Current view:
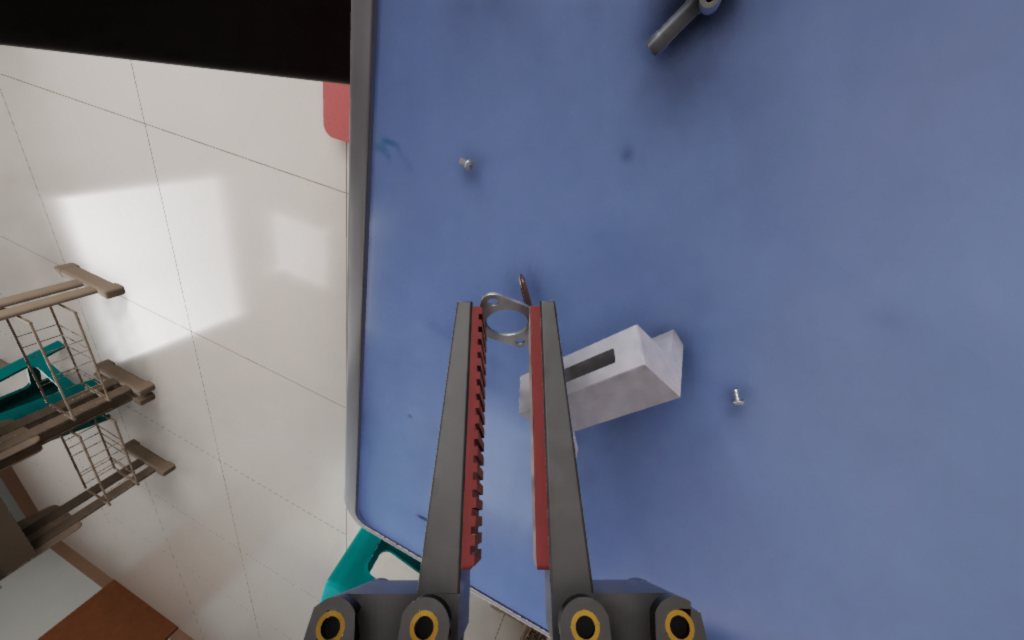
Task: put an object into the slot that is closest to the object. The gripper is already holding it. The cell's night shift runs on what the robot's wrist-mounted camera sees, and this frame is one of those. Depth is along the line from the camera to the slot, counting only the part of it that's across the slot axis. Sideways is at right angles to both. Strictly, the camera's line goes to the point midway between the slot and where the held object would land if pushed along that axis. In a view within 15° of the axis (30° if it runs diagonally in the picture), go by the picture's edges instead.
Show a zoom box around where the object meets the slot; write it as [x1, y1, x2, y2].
[350, 180, 640, 470]
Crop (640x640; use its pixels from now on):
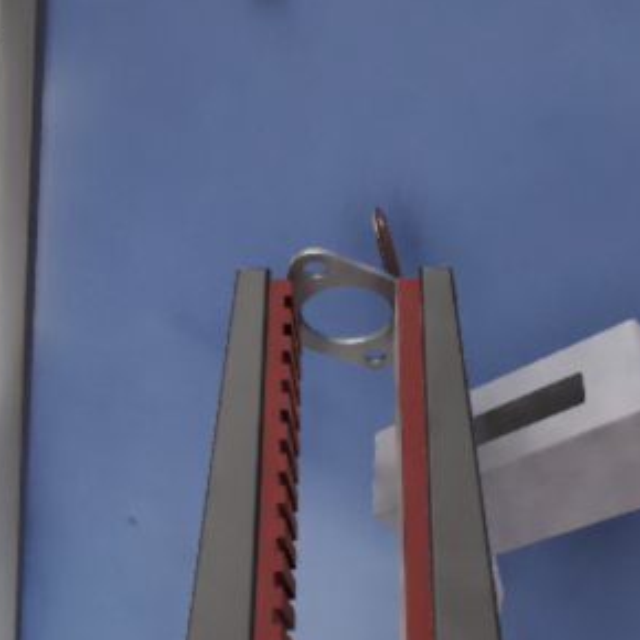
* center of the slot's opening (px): (514, 415)
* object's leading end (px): (382, 365)
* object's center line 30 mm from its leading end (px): (305, 252)
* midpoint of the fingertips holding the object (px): (346, 324)
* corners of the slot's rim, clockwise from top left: (451, 426), (581, 370), (586, 402), (451, 456)
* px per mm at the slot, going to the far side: 4.4
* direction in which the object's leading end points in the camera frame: [0.38, 0.57, 0.73]
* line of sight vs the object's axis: 39°
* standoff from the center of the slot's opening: 19.0 mm
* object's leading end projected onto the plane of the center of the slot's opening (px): (453, 417)
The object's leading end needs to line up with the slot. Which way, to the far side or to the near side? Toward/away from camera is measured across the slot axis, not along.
near side
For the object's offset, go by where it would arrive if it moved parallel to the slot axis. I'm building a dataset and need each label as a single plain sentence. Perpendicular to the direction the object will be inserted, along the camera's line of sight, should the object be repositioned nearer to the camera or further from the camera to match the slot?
It should be repositioned nearer to the camera.
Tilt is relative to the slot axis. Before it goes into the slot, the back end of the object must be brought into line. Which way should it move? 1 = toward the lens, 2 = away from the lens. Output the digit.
2
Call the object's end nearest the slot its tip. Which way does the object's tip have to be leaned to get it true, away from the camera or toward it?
Toward
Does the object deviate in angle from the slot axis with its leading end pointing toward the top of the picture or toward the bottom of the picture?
down
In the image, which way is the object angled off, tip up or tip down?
Tip down
